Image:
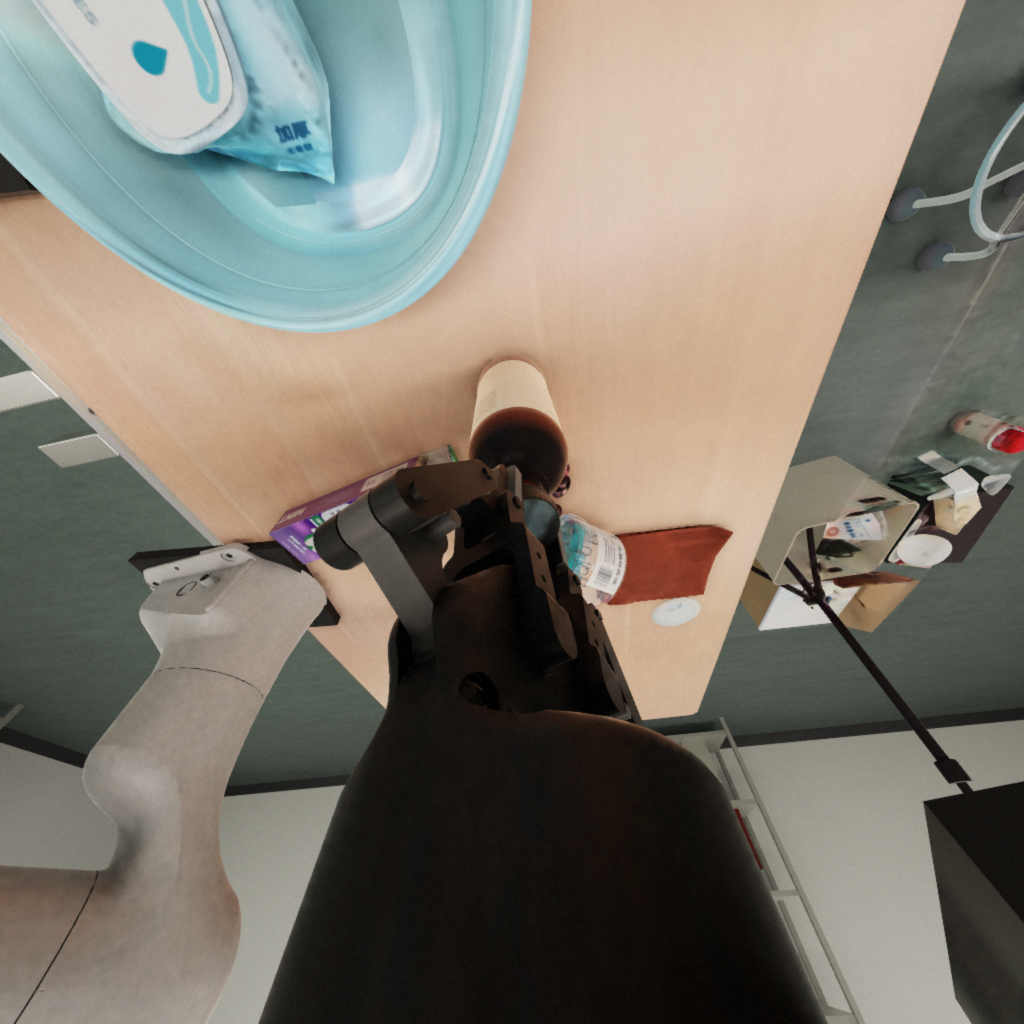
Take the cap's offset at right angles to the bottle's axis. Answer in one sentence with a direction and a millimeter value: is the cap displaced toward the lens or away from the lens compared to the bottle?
It is displaced 5 mm toward the lens.
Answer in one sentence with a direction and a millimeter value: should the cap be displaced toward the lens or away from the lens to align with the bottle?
It should be displaced 5 mm away from the lens.
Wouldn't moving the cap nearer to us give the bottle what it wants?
No
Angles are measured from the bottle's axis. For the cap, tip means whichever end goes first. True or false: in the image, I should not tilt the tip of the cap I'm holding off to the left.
True
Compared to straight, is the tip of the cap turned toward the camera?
No
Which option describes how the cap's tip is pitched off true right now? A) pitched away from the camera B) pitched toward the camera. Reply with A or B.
A
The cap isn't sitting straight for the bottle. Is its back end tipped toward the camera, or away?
Toward
